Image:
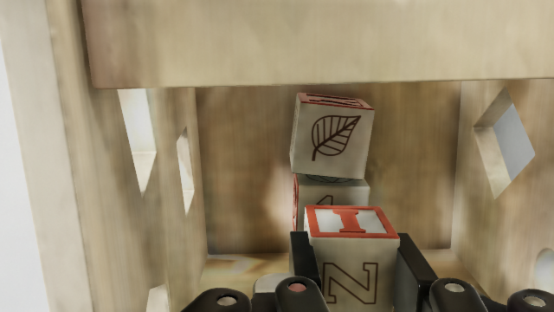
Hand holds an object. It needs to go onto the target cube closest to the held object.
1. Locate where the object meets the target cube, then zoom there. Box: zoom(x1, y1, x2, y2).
zoom(250, 132, 430, 312)
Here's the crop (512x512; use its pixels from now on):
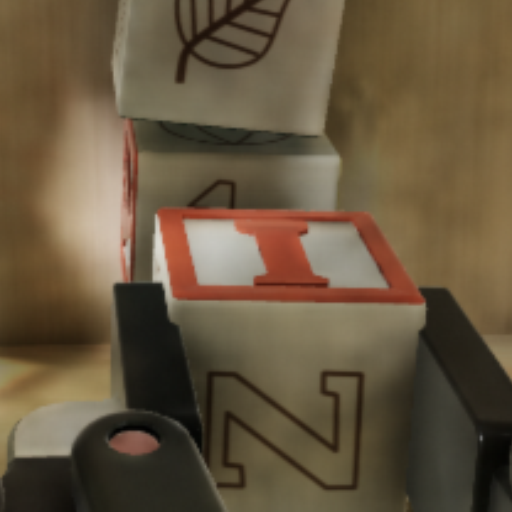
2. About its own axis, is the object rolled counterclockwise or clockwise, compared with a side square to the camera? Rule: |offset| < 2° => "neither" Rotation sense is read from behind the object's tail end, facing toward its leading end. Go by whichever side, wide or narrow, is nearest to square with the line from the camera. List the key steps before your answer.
Across its leading end, its midline runs from x=150, y=310 to x=363, y=314
Square to the camera, that would run from x=155, y=343 to x=359, y=280
So it's rolled about 20° clockwise
Answer: clockwise
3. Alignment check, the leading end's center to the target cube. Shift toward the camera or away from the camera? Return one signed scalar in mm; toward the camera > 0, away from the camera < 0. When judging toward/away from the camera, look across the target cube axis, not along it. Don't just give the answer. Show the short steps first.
Leading end at x=257, y=312, target cube at x=233, y=250
Gap along the axis ≈ 14.6 mm
Pushed straight on, it lands at x=244, y=270
Its miss has a component of 21.8 px away from the camera
Scale that way ≈ 6.25 px/mm
Offset = 21.8 / 6.25 = 3.5 mm
Answer: 3.5
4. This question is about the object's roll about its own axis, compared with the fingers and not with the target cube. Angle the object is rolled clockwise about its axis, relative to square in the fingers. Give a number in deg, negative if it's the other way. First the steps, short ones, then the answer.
Across its leading end, its midline runs from x=150, y=310 to x=363, y=314
Square in the fingers, that would run from x=150, y=311 to x=363, y=313
So it's rolled about 1° clockwise
Answer: 1
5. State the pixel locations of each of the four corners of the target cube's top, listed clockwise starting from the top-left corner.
x=133, y=152, x=344, y=156, x=330, y=345, x=127, y=341
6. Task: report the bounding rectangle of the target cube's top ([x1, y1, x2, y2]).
[127, 152, 344, 345]
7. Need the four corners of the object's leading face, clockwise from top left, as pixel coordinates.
x=155, y=204, x=372, y=209, x=354, y=415, x=146, y=411
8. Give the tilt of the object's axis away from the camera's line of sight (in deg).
26
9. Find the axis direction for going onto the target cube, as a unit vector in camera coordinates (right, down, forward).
[0.00, -0.25, 0.97]
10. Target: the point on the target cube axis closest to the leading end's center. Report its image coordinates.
x=246, y=291
